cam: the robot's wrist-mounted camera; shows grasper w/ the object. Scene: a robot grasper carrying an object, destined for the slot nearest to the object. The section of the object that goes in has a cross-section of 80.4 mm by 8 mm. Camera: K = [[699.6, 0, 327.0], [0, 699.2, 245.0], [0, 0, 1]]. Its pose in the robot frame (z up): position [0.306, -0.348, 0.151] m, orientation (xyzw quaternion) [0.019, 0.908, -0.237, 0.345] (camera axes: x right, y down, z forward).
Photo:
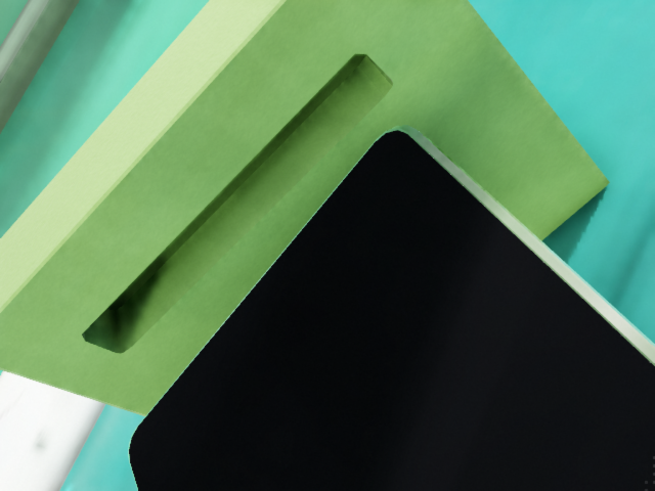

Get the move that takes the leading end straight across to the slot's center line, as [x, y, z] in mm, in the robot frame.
[0.0, 0.0, 0.8]

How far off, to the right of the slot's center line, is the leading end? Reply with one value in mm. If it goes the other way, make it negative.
+0.4

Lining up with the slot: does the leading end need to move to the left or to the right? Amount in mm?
Left, 0.4 mm

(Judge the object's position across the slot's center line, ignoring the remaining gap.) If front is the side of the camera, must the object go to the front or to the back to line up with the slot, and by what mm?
To the front, 0.7 mm.

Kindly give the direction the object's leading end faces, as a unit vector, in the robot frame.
[0.64, -0.77, 0.08]

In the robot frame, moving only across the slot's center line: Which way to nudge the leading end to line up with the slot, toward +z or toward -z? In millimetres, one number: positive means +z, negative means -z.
+0.8

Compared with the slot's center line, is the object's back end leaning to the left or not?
No

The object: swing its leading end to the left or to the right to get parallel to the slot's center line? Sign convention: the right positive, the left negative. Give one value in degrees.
+7

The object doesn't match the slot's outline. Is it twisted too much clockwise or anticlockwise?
anticlockwise

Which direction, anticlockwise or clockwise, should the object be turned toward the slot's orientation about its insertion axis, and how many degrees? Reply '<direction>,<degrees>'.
clockwise,4

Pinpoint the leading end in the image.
(260, 295)

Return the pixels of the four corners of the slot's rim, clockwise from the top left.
(360, 48), (396, 84), (122, 355), (77, 338)

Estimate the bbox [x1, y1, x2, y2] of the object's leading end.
[123, 119, 411, 441]

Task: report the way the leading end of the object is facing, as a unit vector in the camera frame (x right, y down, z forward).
[-0.44, -0.59, 0.68]

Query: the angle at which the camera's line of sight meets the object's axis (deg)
48°

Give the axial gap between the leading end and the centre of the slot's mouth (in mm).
22.8 mm

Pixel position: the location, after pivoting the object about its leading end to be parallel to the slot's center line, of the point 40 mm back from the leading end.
(332, 488)

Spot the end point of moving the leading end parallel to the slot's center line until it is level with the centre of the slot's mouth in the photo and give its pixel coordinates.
(231, 219)
